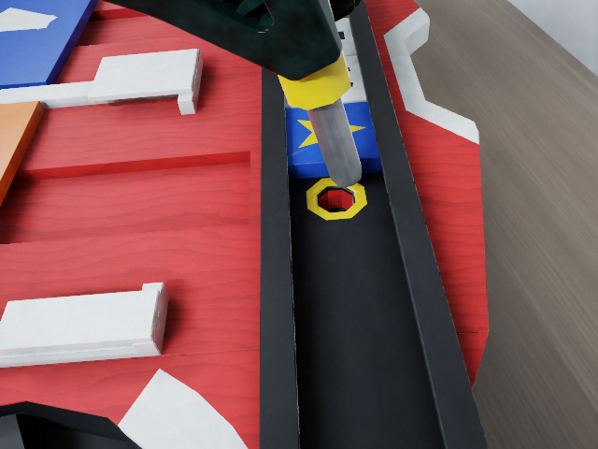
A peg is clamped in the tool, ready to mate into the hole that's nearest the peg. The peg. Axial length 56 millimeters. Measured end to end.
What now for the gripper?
Swing the peg's top 14° to the right and 3° toward the viewer, pivoting on its leading end. Shift the peg 4 mm to the left and 3 mm away from the viewer. Then push it straight in.
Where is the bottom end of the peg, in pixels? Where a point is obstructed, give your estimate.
(348, 179)
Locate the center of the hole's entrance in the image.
(336, 197)
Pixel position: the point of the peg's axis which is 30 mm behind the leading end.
(319, 90)
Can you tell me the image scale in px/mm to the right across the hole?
3.3
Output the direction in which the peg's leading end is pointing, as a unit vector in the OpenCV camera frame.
[0.30, 0.69, 0.66]
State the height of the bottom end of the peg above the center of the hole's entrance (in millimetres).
10 mm
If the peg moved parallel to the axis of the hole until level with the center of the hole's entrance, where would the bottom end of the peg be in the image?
(348, 203)
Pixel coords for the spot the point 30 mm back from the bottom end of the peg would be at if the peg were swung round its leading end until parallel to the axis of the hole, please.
(347, 90)
